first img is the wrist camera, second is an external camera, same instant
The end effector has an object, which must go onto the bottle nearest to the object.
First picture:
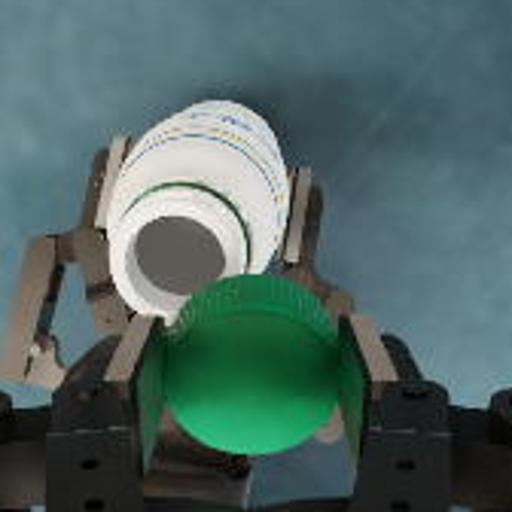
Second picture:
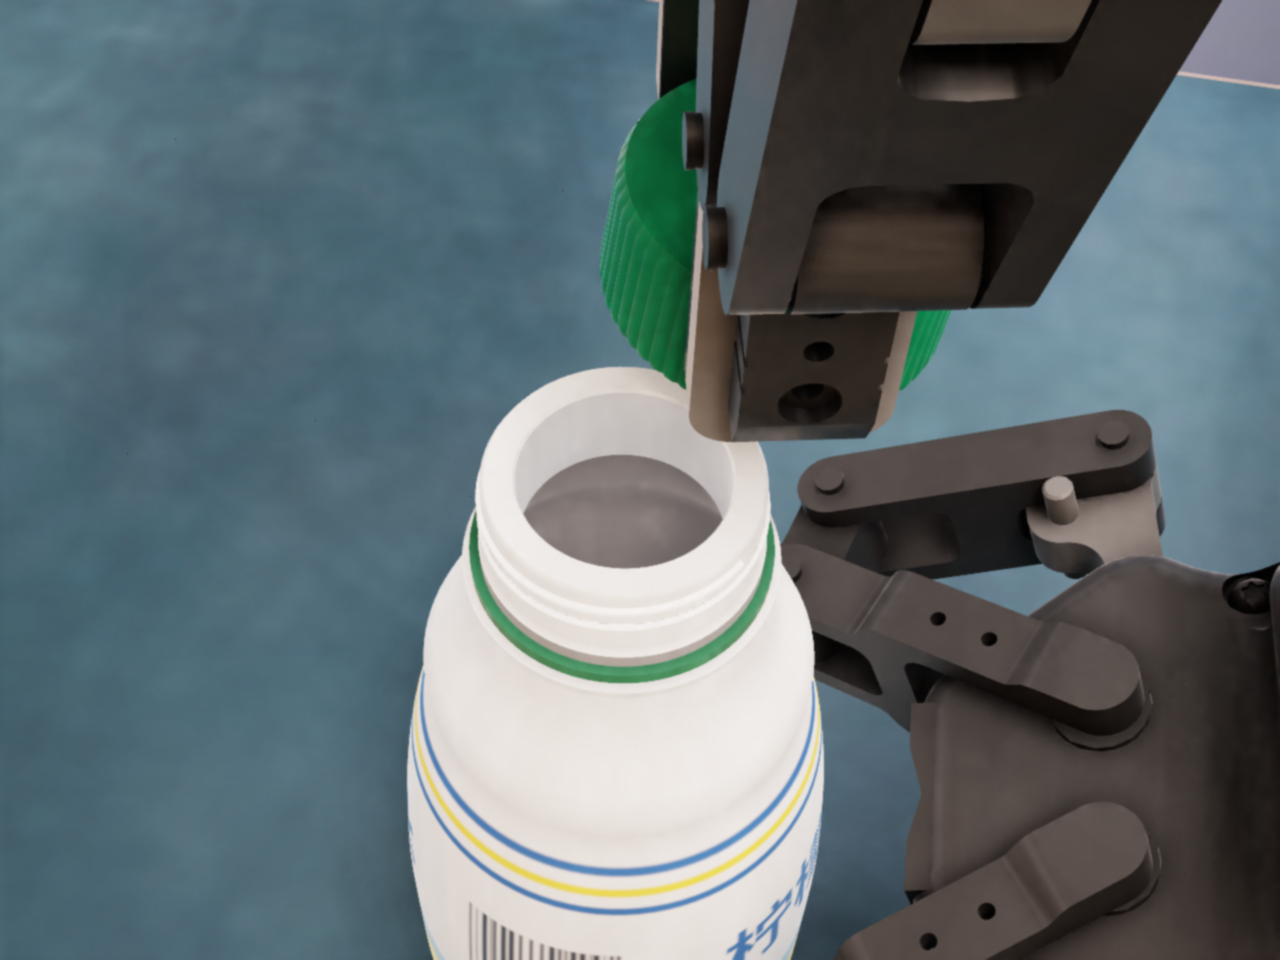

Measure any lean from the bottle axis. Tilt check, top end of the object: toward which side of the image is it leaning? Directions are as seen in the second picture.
Right
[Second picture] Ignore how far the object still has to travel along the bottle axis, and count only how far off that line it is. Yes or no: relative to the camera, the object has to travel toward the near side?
Yes
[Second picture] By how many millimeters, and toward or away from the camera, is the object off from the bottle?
22.1 mm away from the camera.
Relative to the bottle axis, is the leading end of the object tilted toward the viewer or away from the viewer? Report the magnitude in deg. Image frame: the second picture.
toward, 2°
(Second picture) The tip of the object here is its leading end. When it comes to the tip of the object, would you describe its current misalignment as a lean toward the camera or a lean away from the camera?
Toward
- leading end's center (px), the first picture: [252, 349]
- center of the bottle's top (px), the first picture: [175, 264]
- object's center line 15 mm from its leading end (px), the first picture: [252, 383]
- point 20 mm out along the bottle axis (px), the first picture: [164, 290]
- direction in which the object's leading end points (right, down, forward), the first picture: [0.02, -0.31, 0.95]
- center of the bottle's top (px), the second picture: [624, 474]
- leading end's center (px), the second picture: [772, 284]
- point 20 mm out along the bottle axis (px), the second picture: [627, 365]
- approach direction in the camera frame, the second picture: [-0.02, 0.59, 0.81]
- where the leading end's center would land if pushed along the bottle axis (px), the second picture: [764, 343]
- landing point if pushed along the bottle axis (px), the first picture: [252, 333]
